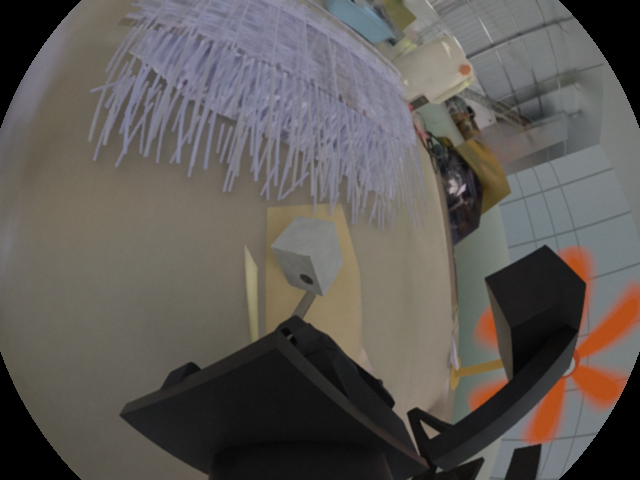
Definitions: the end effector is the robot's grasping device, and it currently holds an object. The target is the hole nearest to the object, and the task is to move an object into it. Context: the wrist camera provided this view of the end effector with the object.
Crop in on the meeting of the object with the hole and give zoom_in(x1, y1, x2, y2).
zoom_in(270, 230, 370, 330)
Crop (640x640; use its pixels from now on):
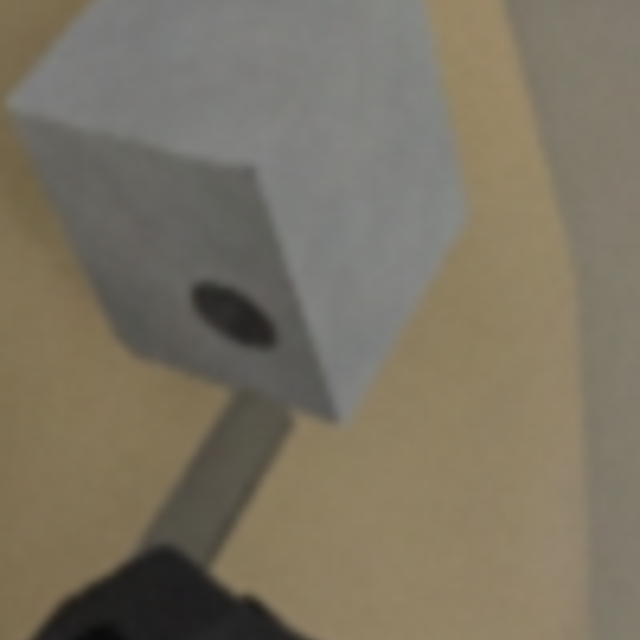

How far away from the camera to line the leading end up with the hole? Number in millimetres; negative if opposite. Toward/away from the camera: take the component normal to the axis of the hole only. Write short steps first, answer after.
Leading end at (264, 408), hole at (233, 316)
Gap along the axis ≈ 11.5 mm
Pushed straight in, it lands at (311, 333)
Its miss has a component of 27.9 px towards the camera
Scale that way ≈ 3.81 px/mm
Offset = 27.9 / 3.81 = 7.3 mm
So: 7.3

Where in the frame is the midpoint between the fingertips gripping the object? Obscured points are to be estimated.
(162, 607)

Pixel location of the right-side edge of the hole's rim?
(270, 340)

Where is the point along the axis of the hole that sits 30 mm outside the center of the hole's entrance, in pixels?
(103, 510)

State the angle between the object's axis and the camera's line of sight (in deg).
61

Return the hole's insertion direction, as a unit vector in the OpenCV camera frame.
[0.47, -0.65, 0.60]

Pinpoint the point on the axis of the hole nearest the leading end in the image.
(185, 388)
